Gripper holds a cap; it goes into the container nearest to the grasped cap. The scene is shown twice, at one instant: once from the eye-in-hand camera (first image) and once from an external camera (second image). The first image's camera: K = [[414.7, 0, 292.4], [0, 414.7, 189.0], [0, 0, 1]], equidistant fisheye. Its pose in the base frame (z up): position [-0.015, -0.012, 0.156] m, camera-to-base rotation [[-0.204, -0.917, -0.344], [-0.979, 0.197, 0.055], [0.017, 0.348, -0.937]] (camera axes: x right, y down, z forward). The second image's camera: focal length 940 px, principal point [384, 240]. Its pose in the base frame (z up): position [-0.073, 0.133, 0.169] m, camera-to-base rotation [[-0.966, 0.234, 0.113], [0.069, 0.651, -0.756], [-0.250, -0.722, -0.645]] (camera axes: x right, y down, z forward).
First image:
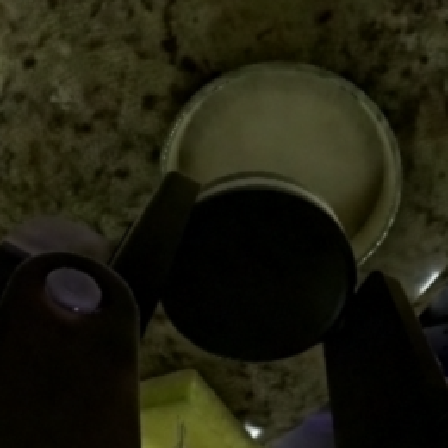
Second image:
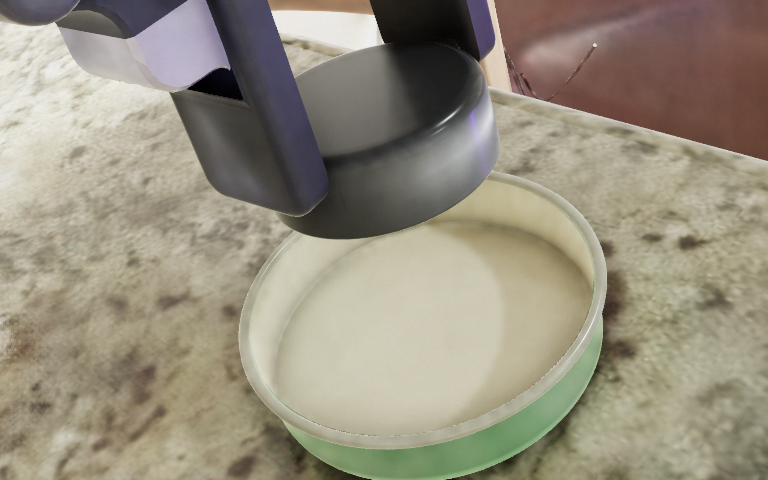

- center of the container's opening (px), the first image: [279, 189]
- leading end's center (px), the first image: [254, 256]
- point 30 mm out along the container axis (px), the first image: [278, 235]
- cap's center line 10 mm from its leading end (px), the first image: [256, 280]
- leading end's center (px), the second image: [384, 168]
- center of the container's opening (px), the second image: [414, 287]
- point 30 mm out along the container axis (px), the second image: [376, 170]
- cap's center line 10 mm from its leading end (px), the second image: [368, 118]
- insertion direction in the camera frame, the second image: [0.25, 0.72, 0.65]
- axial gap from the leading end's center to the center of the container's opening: 0.0343 m
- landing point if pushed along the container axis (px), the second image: [428, 305]
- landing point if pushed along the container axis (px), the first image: [262, 199]
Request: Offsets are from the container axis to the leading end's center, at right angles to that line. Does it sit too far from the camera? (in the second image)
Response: No.
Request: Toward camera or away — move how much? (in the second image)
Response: 6.0 mm away from the camera.
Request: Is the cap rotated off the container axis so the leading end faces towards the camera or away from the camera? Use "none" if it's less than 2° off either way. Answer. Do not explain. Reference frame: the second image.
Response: towards
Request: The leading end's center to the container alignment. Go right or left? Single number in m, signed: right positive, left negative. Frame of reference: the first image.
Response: 0.0049
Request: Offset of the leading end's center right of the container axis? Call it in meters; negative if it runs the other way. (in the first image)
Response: -0.0049
